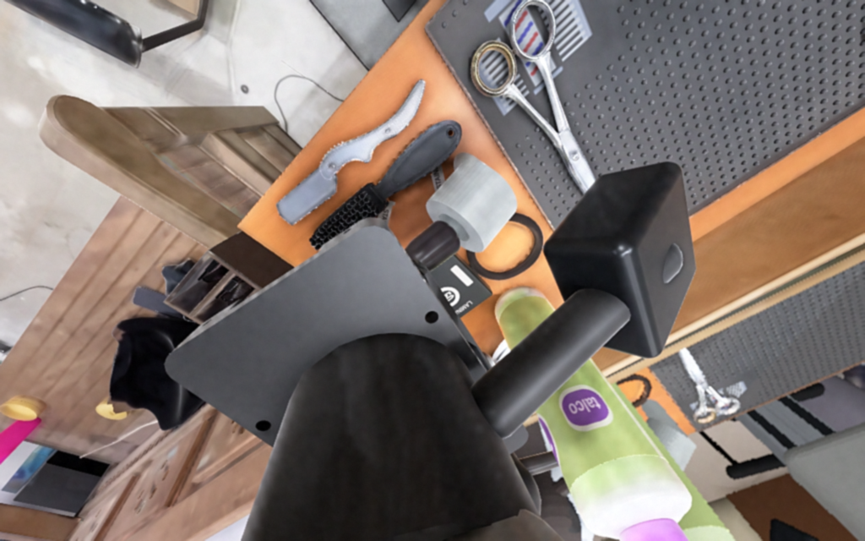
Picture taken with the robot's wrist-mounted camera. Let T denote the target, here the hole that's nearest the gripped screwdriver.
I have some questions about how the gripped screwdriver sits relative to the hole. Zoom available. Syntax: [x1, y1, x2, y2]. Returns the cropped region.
[410, 180, 510, 280]
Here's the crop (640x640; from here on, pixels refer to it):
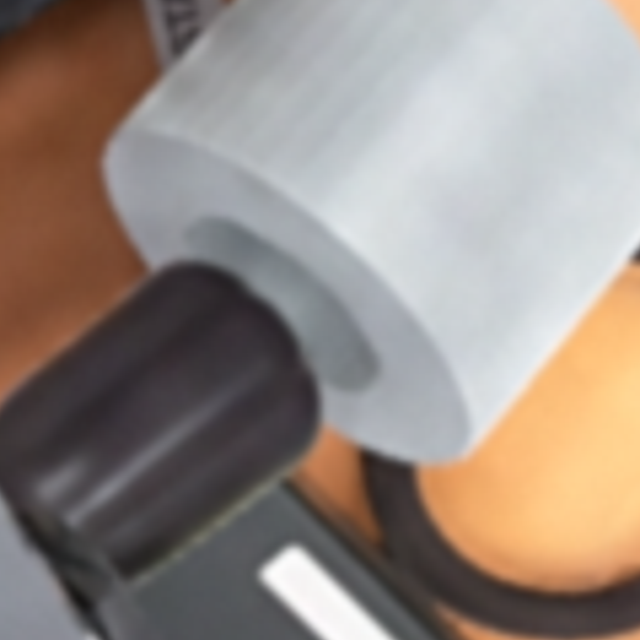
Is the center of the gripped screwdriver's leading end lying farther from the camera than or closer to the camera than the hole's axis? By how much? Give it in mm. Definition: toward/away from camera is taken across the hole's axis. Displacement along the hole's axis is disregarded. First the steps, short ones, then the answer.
Leading end at (269, 334), hole at (282, 306)
Gap along the axis ≈ 3.3 mm
Pushed straight in, it lands at (289, 311)
Its miss has a component of 1.3 px closer to the camera
Scale that way ≈ 3.23 px/mm
Offset = 1.3 / 3.23 = 0.4 mm
Answer: 0.4 mm closer
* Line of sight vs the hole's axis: 71 deg
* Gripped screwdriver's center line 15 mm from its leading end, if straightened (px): (178, 440)
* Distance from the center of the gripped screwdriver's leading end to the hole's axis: 0.9 mm
